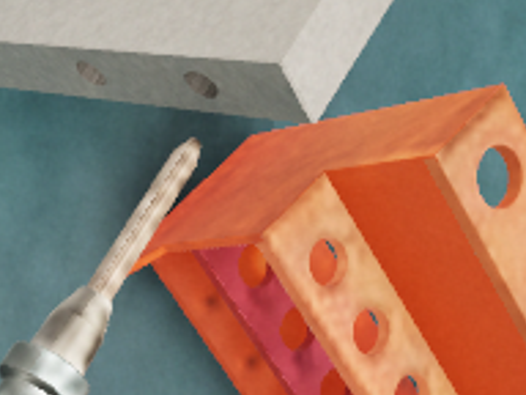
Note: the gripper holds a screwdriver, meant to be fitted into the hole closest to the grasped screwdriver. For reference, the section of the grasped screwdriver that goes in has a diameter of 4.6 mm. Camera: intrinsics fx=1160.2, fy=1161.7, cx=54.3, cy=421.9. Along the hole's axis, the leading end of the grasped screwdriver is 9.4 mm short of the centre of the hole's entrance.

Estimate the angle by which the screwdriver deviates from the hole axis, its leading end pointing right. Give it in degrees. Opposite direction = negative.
0
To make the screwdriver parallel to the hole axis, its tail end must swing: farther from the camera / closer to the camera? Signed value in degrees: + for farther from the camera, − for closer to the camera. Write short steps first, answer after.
If it were straight, the screwdriver would be seen about 64° from end-on
It's seen about 58° from end-on
Its tail end leans 64 - 58 = 6° closer to the camera, so its leading end points farther from the camera
=> 6
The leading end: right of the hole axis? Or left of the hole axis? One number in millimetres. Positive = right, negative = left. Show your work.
Leading end at [195, 142], hole at [201, 84]
Gap along the axis ≈ 9.4 mm
Pushed straight in, it lands at [223, 98]
Its miss has a component of 25.9 px right
Scale that way ≈ 5.88 px/mm
Offset = 25.9 / 5.88 = 4.4 mm
=> 4.4
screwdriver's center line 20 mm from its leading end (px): [137, 232]
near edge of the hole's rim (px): [206, 76]
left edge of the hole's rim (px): [185, 74]
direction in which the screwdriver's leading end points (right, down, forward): [0.51, -0.81, 0.30]
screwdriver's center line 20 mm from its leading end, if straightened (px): [134, 236]
